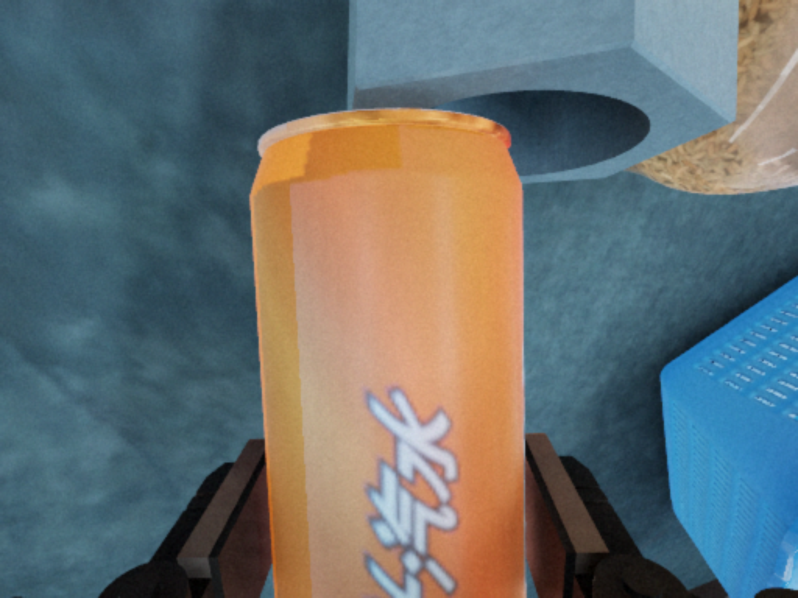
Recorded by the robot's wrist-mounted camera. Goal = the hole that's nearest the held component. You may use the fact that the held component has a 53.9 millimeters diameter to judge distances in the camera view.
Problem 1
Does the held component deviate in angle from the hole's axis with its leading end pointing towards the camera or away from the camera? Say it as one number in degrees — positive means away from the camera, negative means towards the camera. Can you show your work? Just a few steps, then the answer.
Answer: Leading end at (385, 146)
50 mm back along its center line: (393, 385)
If it were straight, that would be at (379, 391)
The difference has a component of 5.3 px away from the camera
At about 1.1 px/mm, that's 5.3 / 1.1 = 4.8 mm
Its tail end leans asin(4.8 / 50) = 6° that way, so its leading end points towards the camera
=> -6
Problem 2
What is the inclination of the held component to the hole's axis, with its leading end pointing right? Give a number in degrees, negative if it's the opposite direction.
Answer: -3
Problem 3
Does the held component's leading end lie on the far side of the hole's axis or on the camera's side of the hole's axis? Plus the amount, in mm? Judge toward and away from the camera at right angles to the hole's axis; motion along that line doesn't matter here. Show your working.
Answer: Leading end at (385, 146), hole at (512, 144)
Gap along the axis ≈ 4.5 mm
Pushed straight in, it lands at (385, 124)
Its miss has a component of 22.1 px towards the camera
Scale that way ≈ 1.64 px/mm
Offset = 22.1 / 1.64 = 13.5 mm
=> Camera's side, 13.5 mm
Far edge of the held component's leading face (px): (398, 168)
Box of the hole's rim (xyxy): [391, 90, 649, 176]
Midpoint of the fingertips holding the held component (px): (397, 478)
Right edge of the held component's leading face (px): (509, 138)
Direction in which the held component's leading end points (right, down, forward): [-0.03, -1.00, -0.09]
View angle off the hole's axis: 72°
